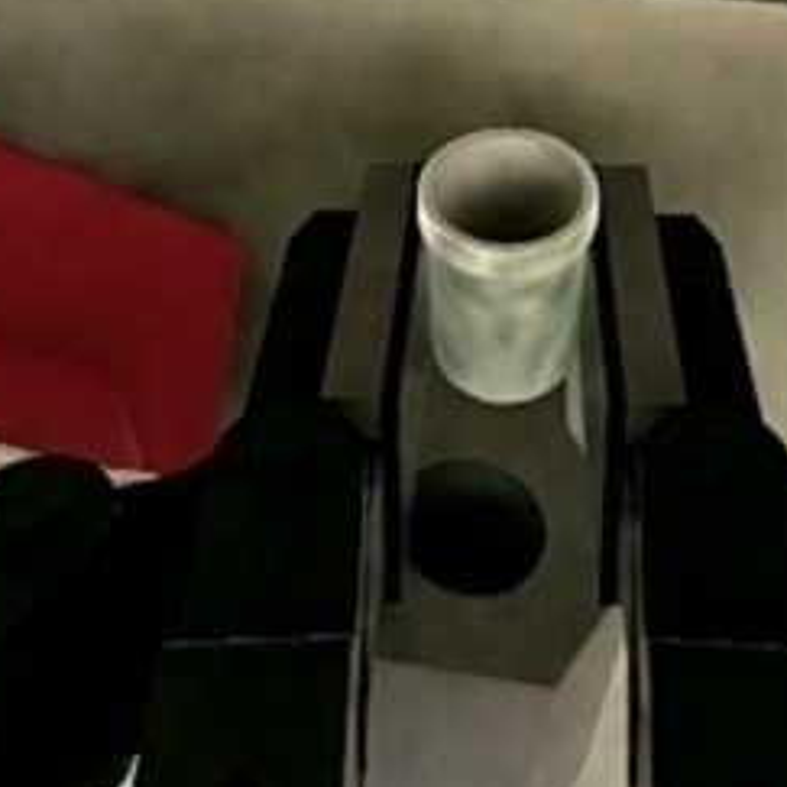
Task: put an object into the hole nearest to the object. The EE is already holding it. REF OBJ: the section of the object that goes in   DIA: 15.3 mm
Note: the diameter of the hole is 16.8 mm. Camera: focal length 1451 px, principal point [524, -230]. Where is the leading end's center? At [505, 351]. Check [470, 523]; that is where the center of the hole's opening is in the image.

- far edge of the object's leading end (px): [516, 296]
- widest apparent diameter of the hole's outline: 156 px
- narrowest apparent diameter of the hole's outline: 133 px
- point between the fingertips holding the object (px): [505, 276]
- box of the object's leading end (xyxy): [433, 295, 576, 411]
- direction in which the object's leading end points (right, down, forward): [-0.02, 0.89, 0.45]
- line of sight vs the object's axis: 41°
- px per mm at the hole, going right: 9.2
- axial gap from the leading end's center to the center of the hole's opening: 25 mm
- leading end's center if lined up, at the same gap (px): [509, 351]
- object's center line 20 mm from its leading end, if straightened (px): [539, 196]
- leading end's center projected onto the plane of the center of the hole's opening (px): [466, 523]
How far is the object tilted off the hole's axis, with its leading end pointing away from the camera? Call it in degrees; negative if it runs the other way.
4
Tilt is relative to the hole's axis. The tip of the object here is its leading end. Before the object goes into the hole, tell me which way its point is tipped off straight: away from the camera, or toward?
Away
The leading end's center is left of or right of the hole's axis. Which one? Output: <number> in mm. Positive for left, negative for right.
0
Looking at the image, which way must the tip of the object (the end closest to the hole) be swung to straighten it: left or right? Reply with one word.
left
